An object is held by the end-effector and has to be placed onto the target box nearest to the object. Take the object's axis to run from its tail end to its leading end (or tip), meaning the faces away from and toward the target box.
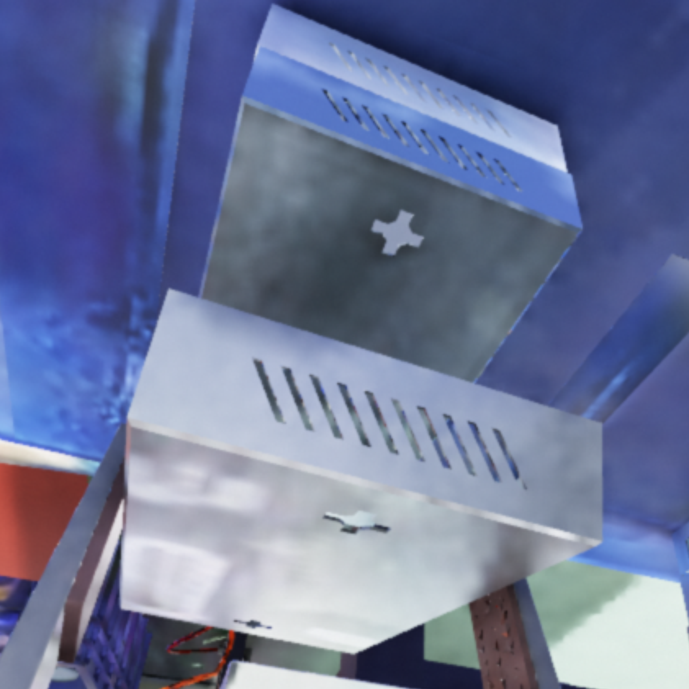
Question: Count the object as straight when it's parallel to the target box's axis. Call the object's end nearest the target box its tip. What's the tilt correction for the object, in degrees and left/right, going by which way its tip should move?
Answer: 2.6° left
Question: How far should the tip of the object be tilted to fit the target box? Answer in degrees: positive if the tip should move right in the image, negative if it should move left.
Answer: -2.6°
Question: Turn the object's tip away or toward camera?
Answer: away
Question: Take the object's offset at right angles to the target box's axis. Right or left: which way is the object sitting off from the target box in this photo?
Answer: left
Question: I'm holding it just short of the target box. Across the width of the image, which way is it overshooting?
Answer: To the left.
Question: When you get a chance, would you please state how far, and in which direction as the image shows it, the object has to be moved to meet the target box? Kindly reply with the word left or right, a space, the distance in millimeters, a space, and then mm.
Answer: right 1.7 mm
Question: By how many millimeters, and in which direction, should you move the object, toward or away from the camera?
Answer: 2.8 mm toward the camera
